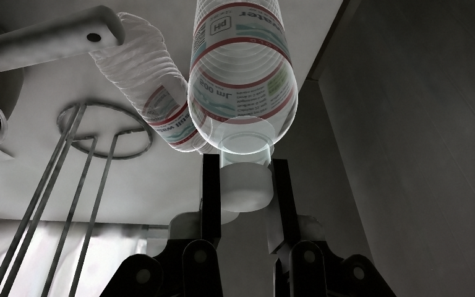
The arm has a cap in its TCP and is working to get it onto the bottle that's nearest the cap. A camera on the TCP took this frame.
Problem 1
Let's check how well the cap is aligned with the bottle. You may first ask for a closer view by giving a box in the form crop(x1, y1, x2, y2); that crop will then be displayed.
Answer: crop(170, 70, 290, 190)
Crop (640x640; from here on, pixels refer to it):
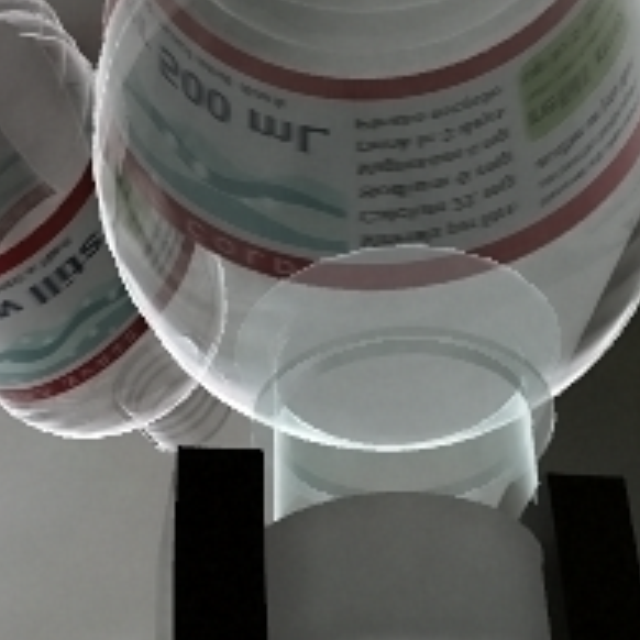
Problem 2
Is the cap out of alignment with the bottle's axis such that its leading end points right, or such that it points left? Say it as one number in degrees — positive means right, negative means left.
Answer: -1
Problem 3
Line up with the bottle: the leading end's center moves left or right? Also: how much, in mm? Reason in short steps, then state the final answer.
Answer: Leading end at (387, 579), bottle at (402, 434)
Gap along the axis ≈ 15.2 mm
Pushed straight on, it lands at (379, 438)
Its miss has a component of 23.0 px left
Scale that way ≈ 10.7 px/mm
Offset = 23.0 / 10.7 = 2.1 mm
Final answer: 2.1 mm right
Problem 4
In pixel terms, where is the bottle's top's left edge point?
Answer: (250, 444)
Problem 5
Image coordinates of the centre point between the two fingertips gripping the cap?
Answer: (382, 512)
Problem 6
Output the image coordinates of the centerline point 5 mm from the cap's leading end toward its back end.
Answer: (391, 629)
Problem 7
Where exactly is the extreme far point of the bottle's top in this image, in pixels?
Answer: (406, 517)
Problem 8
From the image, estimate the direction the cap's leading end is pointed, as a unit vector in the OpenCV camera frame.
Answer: [-0.05, -0.80, 0.59]
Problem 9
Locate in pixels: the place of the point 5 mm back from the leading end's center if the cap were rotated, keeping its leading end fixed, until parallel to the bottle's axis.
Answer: (390, 629)
